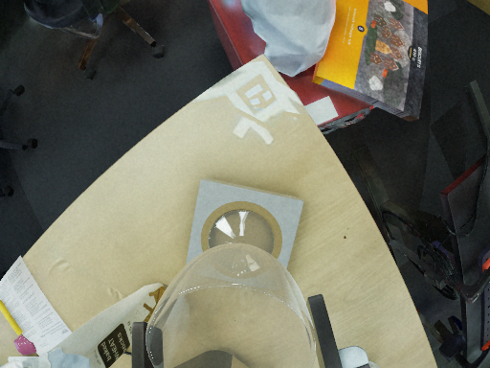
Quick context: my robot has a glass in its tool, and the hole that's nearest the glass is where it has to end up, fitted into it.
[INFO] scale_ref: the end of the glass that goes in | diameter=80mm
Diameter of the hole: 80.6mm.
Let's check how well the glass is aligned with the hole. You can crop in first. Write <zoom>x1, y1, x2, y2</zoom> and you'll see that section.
<zoom>100, 78, 390, 368</zoom>
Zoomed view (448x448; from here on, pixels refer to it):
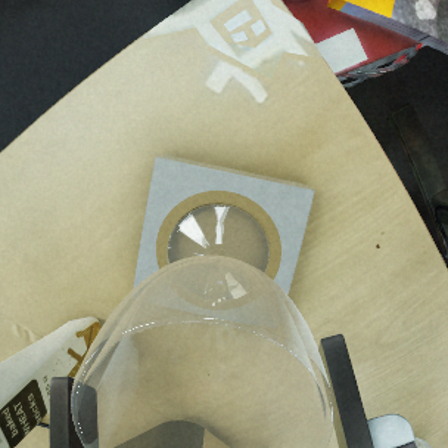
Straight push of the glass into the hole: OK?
No. Swing the glass's rear end 3° away from the camera, pivoting on its leading end. Then slide it straight in.
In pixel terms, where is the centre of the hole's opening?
(218, 253)
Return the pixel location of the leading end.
(218, 254)
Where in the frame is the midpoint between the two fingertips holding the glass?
(191, 342)
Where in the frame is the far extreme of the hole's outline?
(210, 298)
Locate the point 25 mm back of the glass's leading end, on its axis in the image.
(217, 263)
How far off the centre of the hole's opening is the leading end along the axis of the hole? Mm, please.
Hard to tell at this size: probably 0 to 13 mm. A closer look would settle it.
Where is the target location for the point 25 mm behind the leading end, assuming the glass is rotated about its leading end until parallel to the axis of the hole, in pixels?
(216, 265)
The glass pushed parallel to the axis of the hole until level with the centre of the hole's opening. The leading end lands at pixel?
(218, 252)
